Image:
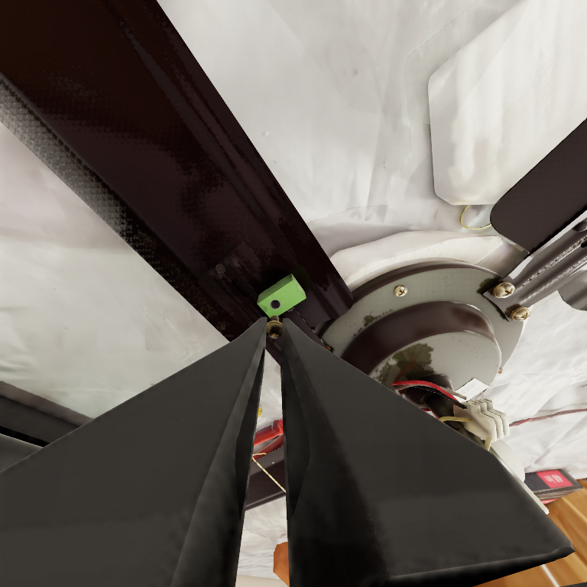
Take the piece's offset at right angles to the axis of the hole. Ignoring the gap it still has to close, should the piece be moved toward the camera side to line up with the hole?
Yes

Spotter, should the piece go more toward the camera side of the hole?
Yes
